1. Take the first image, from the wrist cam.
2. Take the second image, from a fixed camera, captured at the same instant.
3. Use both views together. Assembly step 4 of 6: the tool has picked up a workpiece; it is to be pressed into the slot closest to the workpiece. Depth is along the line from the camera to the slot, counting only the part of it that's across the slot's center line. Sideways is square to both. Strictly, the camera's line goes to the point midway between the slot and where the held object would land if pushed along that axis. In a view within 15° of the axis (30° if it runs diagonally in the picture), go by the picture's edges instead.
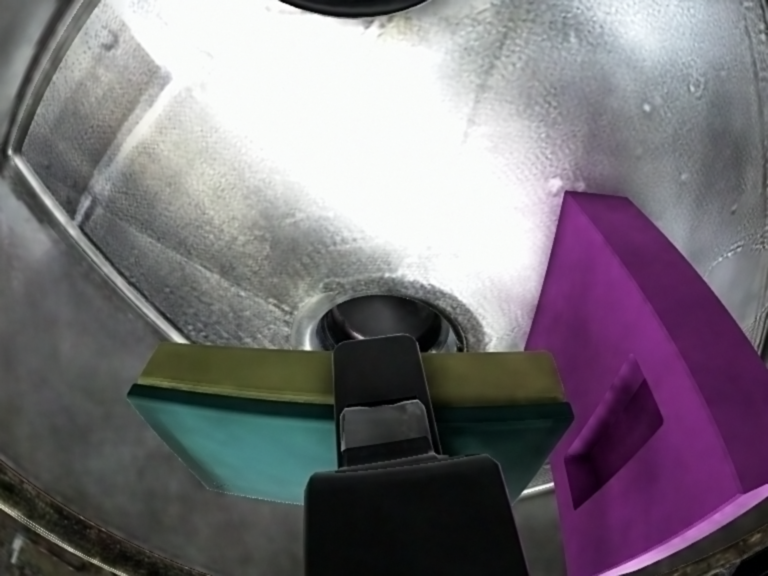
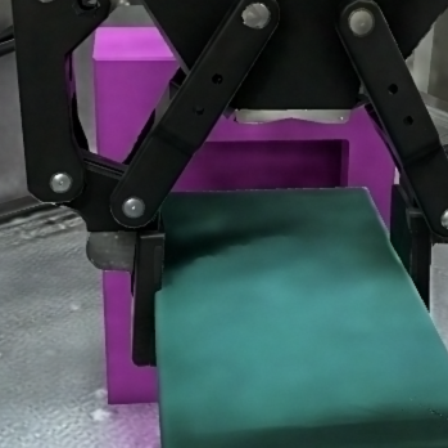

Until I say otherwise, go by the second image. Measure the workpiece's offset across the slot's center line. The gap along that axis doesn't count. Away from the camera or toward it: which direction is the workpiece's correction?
Toward the camera.
